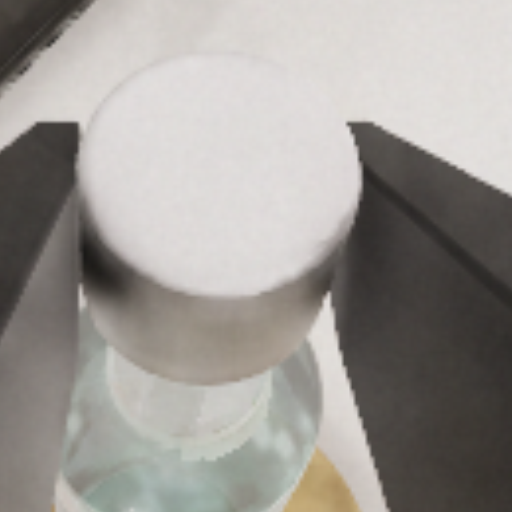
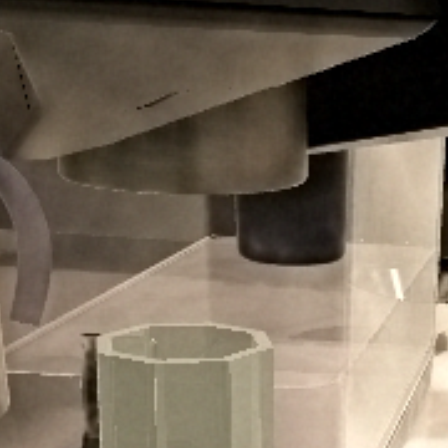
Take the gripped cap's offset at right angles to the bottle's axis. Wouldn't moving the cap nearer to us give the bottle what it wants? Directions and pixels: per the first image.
No
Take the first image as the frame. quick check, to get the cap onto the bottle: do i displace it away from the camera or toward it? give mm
away from the camera, 3 mm
